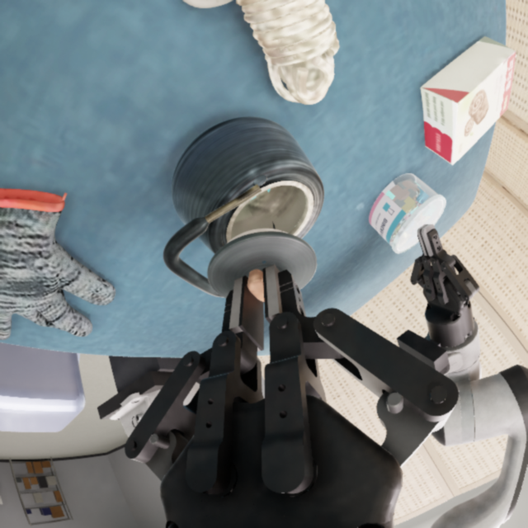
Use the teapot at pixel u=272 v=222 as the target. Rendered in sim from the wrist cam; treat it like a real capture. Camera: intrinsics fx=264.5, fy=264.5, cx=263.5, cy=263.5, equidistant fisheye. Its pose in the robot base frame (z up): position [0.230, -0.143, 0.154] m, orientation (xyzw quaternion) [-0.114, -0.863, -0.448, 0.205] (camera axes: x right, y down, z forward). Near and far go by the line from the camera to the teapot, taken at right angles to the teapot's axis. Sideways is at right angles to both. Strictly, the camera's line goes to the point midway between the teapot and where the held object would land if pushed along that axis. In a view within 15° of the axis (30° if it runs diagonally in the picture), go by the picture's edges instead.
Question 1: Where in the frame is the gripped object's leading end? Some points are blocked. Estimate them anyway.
[260, 258]
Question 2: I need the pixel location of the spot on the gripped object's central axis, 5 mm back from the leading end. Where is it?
[261, 264]
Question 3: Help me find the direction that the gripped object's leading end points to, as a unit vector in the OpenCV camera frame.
[-0.14, -0.77, 0.62]
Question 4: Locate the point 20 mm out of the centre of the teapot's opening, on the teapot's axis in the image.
[289, 245]
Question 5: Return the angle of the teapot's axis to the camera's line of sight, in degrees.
52.7°
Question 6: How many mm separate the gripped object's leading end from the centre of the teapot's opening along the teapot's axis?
14 mm
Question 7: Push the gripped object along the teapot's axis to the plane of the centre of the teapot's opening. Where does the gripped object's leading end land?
[250, 242]
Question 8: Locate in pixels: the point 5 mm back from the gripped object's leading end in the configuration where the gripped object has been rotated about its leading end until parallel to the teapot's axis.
[264, 264]
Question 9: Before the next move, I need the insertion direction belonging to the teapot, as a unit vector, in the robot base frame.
[0.00, 0.00, -1.00]
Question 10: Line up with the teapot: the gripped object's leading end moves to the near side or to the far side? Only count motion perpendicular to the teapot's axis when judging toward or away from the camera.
near side
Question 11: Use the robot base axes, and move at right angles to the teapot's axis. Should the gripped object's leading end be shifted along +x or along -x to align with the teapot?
-x
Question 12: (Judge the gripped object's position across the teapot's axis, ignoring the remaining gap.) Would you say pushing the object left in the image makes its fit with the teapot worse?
Yes
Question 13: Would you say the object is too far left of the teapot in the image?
Yes
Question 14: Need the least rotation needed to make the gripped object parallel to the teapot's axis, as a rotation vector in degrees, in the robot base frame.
[-4, -19, 0]
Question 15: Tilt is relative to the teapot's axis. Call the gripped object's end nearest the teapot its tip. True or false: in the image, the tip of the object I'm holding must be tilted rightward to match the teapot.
False
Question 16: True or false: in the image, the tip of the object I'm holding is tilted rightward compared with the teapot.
True
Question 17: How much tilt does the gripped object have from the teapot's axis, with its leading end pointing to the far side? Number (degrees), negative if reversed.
10.9
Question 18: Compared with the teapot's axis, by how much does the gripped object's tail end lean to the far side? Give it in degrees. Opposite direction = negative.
-10.9
